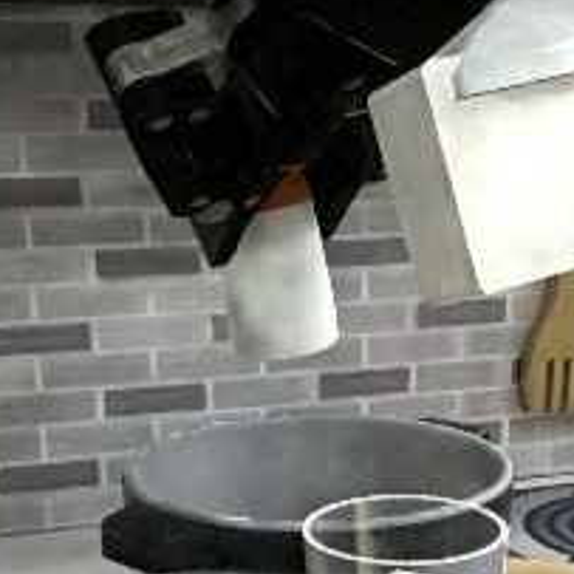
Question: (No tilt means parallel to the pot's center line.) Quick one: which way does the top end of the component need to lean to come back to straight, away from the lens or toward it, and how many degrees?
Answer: Away from the lens, 4°
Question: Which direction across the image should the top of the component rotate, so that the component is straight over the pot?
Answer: Right
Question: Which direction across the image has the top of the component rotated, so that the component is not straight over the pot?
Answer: Left
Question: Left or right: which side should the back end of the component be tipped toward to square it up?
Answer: Right
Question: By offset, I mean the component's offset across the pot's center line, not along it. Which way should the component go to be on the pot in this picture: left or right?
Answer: right
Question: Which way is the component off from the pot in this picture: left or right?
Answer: left
